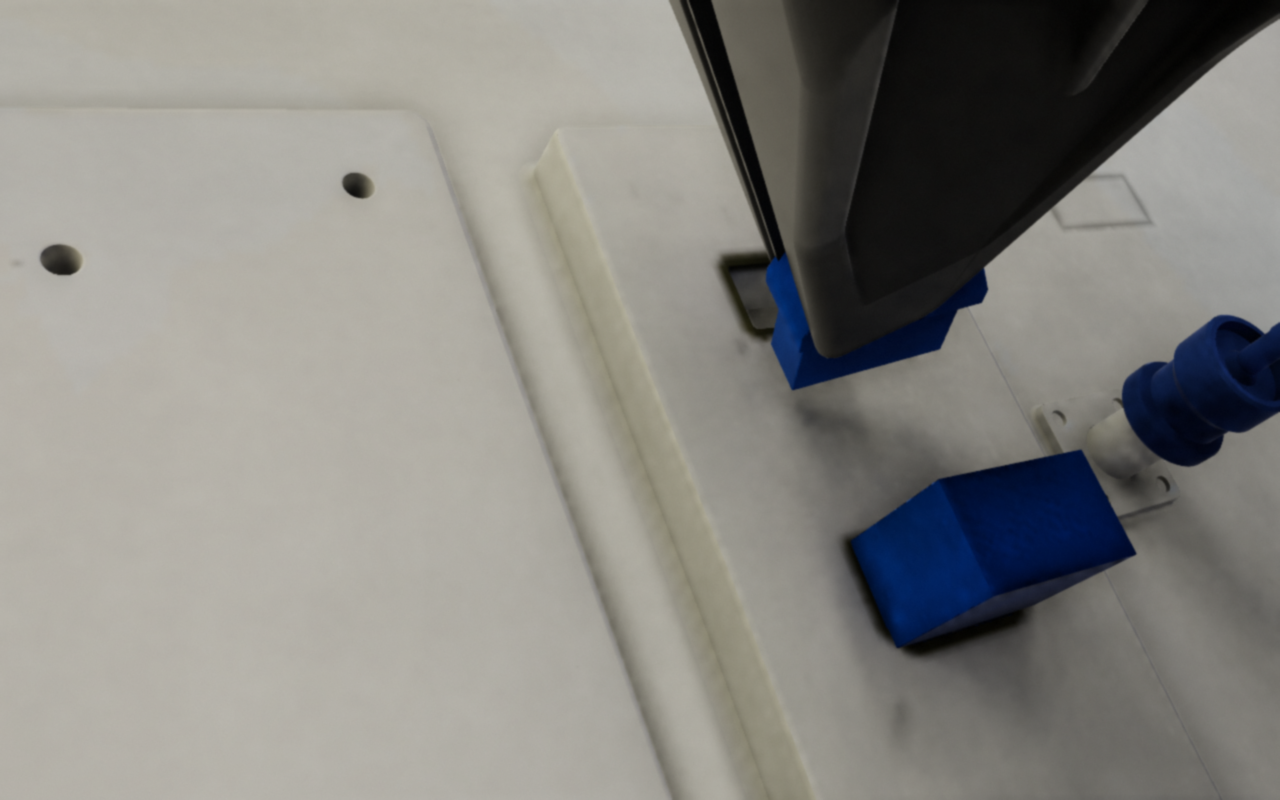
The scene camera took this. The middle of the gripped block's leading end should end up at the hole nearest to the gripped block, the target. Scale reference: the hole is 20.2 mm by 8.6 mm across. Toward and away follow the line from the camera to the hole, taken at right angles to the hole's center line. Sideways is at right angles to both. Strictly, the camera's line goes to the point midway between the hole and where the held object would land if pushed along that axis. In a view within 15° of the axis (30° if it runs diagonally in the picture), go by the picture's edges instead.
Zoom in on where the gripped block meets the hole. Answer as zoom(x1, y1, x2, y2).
zoom(580, 150, 1030, 600)
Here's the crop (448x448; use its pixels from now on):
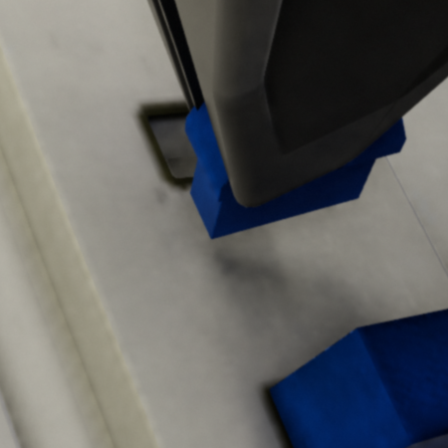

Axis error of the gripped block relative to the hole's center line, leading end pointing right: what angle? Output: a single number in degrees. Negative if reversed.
17

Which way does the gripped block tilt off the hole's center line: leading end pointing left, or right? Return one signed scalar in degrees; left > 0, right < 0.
-17

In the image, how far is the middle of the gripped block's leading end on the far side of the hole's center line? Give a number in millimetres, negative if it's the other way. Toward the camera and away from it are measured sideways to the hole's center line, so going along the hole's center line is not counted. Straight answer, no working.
-9.9

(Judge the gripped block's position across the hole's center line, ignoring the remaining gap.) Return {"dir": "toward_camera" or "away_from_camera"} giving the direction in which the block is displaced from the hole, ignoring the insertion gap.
{"dir": "toward_camera"}

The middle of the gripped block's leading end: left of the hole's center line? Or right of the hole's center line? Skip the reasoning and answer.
Right

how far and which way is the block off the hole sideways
8.3 mm right

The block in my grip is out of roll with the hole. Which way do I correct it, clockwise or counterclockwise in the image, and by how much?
Counterclockwise, by 3°.

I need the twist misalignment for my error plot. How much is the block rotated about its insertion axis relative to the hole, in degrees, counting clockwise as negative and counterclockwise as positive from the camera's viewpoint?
-3°

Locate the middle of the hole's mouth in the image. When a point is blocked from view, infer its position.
(227, 139)

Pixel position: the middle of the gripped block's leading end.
(274, 195)

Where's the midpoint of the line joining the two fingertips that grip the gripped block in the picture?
(273, 129)

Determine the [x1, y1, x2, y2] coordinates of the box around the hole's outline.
[146, 105, 305, 178]

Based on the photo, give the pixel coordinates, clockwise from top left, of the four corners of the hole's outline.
(146, 115), (276, 105), (305, 163), (174, 178)

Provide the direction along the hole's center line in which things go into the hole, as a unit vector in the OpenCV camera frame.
[-0.40, 0.48, 0.78]

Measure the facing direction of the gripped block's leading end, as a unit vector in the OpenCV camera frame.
[-0.04, 0.53, 0.85]

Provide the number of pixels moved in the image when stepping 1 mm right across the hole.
8.3

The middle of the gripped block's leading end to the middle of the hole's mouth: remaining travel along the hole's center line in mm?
7.9 mm

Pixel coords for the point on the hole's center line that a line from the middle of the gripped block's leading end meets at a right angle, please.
(263, 102)

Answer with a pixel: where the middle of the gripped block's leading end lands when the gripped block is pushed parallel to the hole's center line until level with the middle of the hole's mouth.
(237, 231)
